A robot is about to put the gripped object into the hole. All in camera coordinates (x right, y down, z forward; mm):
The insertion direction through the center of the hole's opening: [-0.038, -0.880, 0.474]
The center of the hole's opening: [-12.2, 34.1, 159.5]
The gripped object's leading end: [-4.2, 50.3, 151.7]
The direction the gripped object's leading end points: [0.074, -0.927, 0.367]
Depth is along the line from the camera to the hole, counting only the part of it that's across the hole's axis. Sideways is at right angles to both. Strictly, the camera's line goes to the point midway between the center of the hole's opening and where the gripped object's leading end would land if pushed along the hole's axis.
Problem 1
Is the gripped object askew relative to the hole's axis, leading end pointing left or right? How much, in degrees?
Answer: 6 degrees right
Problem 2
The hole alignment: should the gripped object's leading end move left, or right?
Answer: left
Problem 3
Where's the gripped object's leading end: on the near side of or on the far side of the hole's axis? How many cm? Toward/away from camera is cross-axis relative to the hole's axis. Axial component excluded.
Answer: 0.0 cm
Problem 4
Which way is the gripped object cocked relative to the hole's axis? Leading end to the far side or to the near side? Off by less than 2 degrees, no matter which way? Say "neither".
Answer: near side
